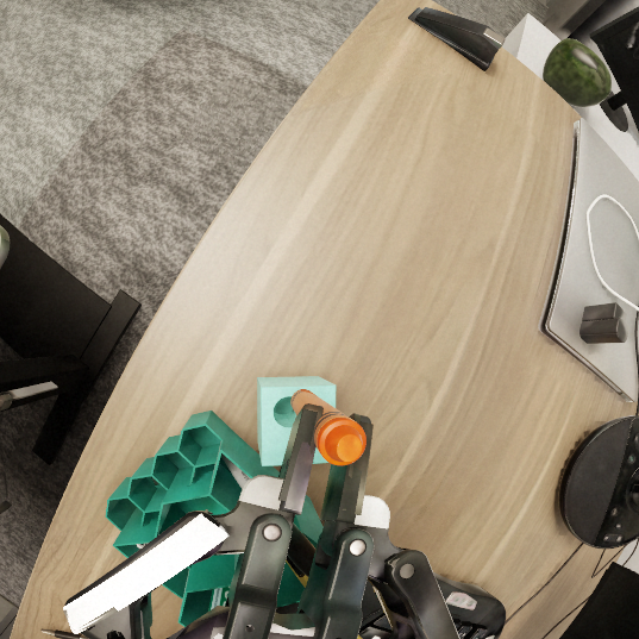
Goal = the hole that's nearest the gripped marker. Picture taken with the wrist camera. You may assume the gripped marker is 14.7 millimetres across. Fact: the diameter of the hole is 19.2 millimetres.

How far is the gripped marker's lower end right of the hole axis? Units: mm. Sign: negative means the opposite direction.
+7.7

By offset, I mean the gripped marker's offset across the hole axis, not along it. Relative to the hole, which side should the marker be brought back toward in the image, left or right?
Left

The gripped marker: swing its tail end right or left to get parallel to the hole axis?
right

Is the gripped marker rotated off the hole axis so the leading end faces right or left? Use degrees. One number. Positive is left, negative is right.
-3

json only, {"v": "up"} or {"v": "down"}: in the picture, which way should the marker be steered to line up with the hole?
{"v": "down"}

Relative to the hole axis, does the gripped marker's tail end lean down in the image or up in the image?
up

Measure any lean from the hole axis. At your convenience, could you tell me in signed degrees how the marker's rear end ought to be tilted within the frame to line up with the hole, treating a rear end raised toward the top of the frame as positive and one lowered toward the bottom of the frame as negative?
-4°

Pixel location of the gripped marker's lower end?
x=303, y=401

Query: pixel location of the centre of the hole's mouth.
x=289, y=412

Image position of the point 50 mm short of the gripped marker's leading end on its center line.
x=315, y=413

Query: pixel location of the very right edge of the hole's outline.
x=305, y=411

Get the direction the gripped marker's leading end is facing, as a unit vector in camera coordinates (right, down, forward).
[-0.05, 0.18, 0.98]

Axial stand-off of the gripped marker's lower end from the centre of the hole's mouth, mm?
Can't tell exactly when looking along the axis: roughly 0 to 23 mm. A side view would settle it.

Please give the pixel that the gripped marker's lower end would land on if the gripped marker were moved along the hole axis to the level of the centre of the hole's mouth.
x=302, y=400
